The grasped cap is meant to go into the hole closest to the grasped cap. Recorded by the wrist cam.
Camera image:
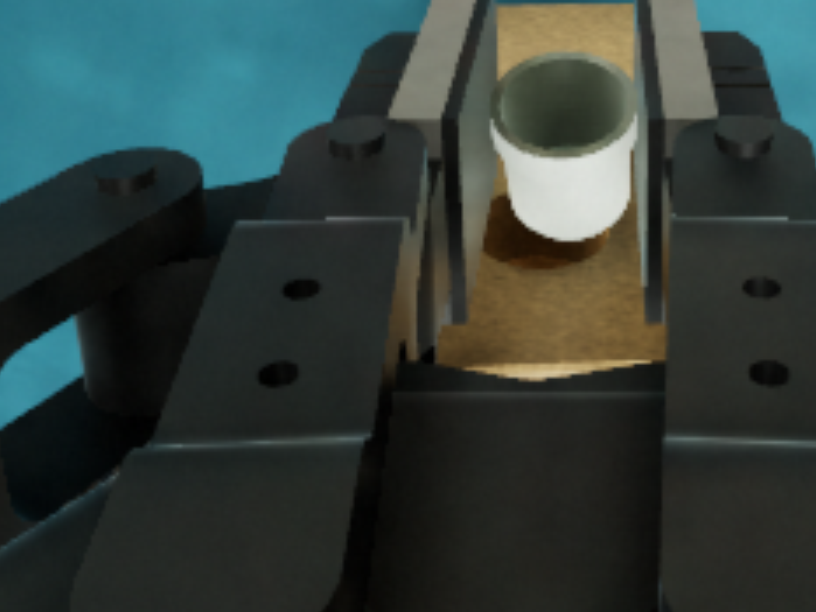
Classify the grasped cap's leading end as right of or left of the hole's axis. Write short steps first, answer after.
Leading end at [570, 200], hole at [540, 227]
Gap along the axis ≈ 1.9 mm
Pushed straight in, it lands at [570, 214]
Its miss has a component of 30.0 px right
Scale that way ≈ 8.35 px/mm
Offset = 30.0 / 8.35 = 3.6 mm
Answer: Right
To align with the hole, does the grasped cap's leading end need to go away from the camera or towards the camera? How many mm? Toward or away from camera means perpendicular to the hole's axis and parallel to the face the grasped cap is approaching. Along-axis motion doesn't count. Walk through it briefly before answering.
Leading end at [570, 200], hole at [540, 227]
Gap along the axis ≈ 1.9 mm
Pushed straight in, it lands at [570, 214]
Its miss has a component of 13.3 px away from the camera
Scale that way ≈ 4.64 px/mm
Offset = 13.3 / 4.64 = 2.9 mm
Answer: 2.9 mm towards
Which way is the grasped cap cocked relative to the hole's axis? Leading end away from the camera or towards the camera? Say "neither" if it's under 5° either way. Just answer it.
Away
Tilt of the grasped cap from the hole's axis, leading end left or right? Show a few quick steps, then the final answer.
Leading end at [570, 200]
10 mm back along its center line: [567, 144]
If it were straight, that would be at [572, 128]
The difference has a component of 5.8 px left
At about 8.59 px/mm, that's 5.8 / 8.59 = 0.7 mm
Its rear end leans asin(0.7 / 10) = 4° that way, so its leading end points right
Answer: Right
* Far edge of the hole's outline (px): [541, 188]
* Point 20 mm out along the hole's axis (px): [542, 77]
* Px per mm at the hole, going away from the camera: 4.7
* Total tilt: 18°
